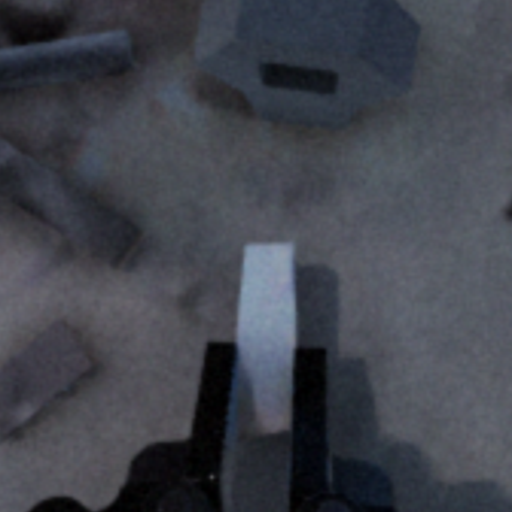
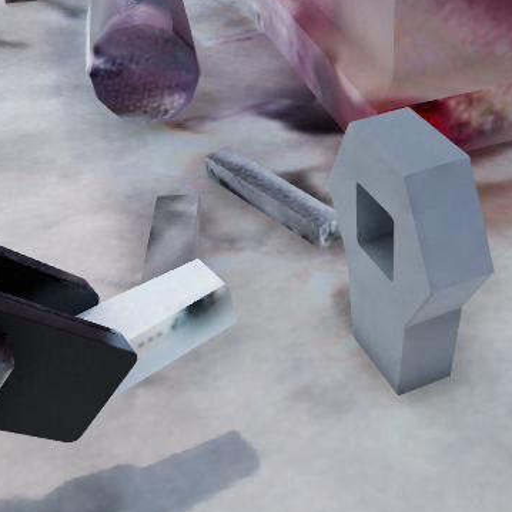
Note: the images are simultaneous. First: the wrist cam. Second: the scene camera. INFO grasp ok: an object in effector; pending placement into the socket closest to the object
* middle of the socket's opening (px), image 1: [298, 79]
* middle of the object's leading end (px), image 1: [270, 241]
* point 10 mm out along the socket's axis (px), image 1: [290, 124]
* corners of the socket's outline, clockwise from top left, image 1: [256, 61], [338, 71], [336, 95], [262, 85]
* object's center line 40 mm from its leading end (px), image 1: [264, 416]
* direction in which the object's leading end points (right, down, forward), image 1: [0.03, -0.99, -0.12]
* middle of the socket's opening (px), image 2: [374, 231]
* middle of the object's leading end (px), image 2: [220, 289]
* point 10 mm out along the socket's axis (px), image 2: [333, 245]
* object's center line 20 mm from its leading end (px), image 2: [132, 336]
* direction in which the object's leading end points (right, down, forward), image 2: [0.82, -0.47, 0.33]
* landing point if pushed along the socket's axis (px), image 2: [374, 239]
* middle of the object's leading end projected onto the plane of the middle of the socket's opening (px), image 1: [299, 81]
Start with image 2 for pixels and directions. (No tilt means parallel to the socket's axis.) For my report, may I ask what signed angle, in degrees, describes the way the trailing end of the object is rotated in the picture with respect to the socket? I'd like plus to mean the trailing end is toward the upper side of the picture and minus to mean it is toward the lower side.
-10°
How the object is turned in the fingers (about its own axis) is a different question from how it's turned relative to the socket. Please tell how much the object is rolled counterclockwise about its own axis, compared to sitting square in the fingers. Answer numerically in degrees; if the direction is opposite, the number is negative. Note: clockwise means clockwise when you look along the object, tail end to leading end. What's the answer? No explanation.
-1
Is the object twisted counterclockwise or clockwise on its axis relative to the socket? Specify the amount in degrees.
clockwise, 3 degrees
